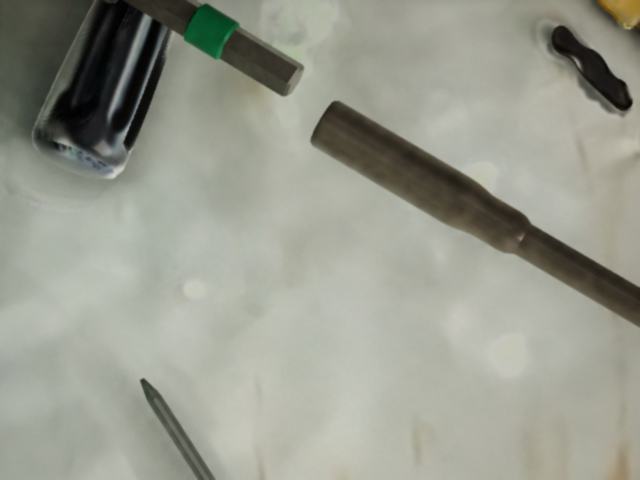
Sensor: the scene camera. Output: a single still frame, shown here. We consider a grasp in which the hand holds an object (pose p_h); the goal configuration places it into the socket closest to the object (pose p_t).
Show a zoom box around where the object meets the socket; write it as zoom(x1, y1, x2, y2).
zoom(170, 0, 410, 240)
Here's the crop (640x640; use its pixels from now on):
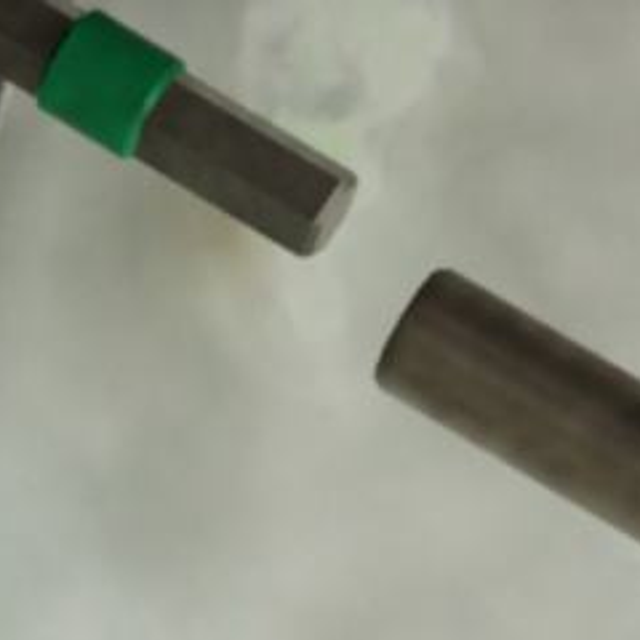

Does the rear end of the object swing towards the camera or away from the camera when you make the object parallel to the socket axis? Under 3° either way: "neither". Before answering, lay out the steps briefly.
Leading end at (334, 219)
30 mm back along its center line: (50, 48)
If it were straight, that would be at (48, 52)
The difference has a component of 0.6 px towards the camera
At about 2.72 px/mm, that's 0.6 / 2.72 = 0.2 mm
Its rear end leans asin(0.2 / 30) = 0° that way
So: neither

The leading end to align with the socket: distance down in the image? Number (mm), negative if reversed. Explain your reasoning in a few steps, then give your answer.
Leading end at (334, 219), socket at (407, 325)
Gap along the axis ≈ 10.8 mm
Pushed straight in, it lands at (439, 280)
Its miss has a component of 54.2 px up in the image
Scale that way ≈ 11.41 px/mm
Offset = 54.2 / 11.41 = 4.8 mm
So: 4.8

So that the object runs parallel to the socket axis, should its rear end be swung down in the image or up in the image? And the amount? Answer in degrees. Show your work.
Leading end at (334, 219)
30 mm back along its center line: (50, 48)
If it were straight, that would be at (48, 52)
The difference has a component of 4.7 px up in the image
At about 11.25 px/mm, that's 4.7 / 11.25 = 0.4 mm
Its rear end leans asin(0.4 / 30) = 1° that way, so its leading end points down in the image
So: Down, 1°

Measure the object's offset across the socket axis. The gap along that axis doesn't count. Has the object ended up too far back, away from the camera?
Yes

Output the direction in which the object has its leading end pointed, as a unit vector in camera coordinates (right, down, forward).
[0.85, 0.52, -0.12]
